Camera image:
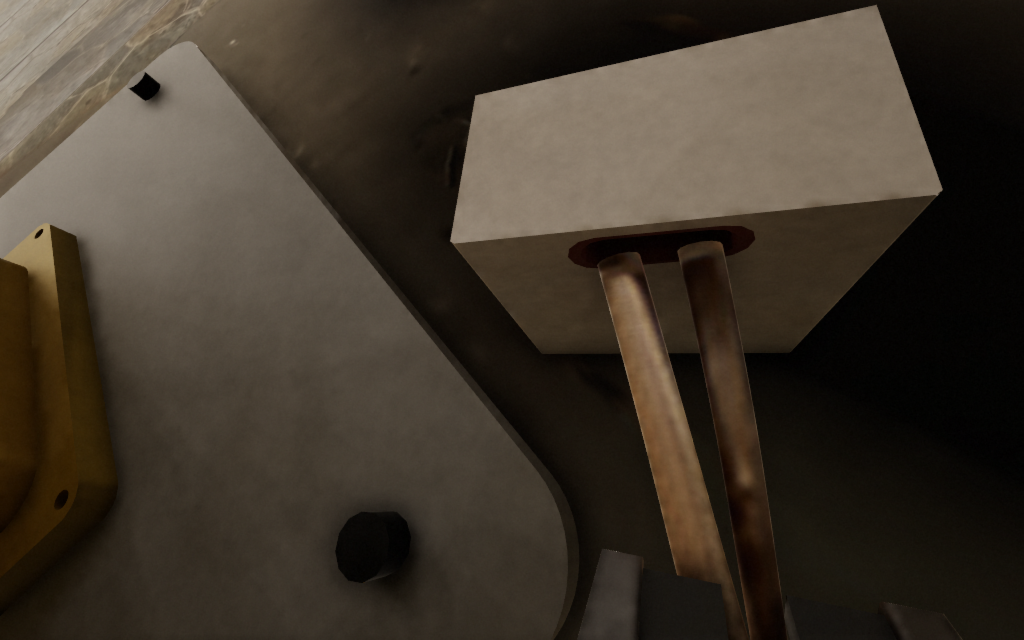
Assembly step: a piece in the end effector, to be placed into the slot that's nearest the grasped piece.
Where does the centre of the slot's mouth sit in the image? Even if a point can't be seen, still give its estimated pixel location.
(654, 249)
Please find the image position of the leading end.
(656, 251)
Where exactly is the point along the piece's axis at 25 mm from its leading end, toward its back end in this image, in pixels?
(686, 376)
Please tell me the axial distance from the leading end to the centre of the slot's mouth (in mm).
1
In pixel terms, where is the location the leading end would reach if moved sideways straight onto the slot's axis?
(654, 252)
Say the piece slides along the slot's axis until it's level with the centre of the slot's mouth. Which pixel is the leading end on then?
(656, 248)
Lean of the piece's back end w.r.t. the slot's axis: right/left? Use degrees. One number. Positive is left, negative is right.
-8
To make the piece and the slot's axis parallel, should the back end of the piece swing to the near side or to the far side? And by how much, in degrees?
6° to the far side
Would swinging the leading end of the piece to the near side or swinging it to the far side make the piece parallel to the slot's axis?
Near side
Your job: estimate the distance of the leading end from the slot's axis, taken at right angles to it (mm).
0
